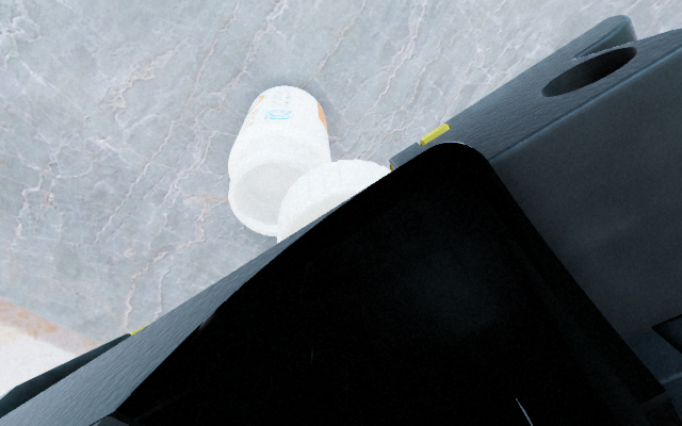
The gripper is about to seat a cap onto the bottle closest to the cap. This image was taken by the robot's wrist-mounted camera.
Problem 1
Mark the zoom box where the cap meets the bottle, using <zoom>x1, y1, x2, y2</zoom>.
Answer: <zoom>100, 0, 510, 410</zoom>
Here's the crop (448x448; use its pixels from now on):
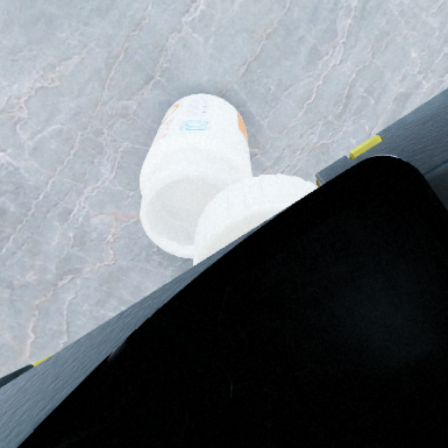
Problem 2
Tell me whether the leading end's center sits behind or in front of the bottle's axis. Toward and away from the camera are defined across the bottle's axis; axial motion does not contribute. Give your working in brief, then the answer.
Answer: Leading end at (269, 240), bottle at (193, 219)
Gap along the axis ≈ 23.5 mm
Pushed straight on, it lands at (262, 198)
Its miss has a component of 20.0 px toward the viewer
Scale that way ≈ 2.5 px/mm
Offset = 20.0 / 2.5 = 8.0 mm
So: In front
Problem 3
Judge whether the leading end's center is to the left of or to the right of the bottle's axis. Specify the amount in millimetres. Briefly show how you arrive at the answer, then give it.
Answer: Leading end at (269, 240), bottle at (193, 219)
Gap along the axis ≈ 23.5 mm
Pushed straight on, it lands at (262, 198)
Its miss has a component of 69.2 px to the right
Scale that way ≈ 2.94 px/mm
Offset = 69.2 / 2.94 = 23.5 mm
So: Right, 23.5 mm
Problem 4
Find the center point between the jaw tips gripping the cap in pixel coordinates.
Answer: (280, 256)
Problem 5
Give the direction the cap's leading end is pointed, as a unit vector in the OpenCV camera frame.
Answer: [-0.10, -0.58, 0.81]
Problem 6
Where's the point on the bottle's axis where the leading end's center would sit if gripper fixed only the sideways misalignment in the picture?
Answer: (188, 264)
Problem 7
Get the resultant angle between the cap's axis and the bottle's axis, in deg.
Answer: 1°
